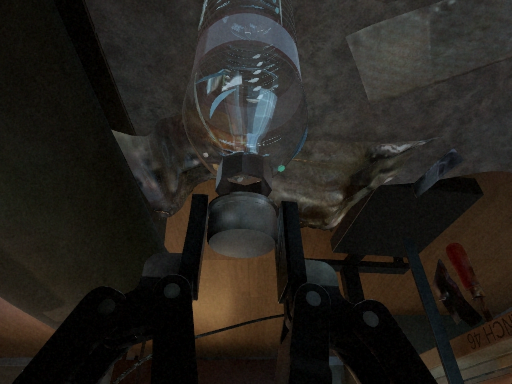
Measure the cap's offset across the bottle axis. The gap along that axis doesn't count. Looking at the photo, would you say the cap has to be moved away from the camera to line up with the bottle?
No
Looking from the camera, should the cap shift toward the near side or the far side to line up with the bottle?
Near side
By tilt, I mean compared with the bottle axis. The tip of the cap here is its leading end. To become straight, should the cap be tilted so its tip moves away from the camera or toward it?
It should be tilted so its tip moves away from the camera.
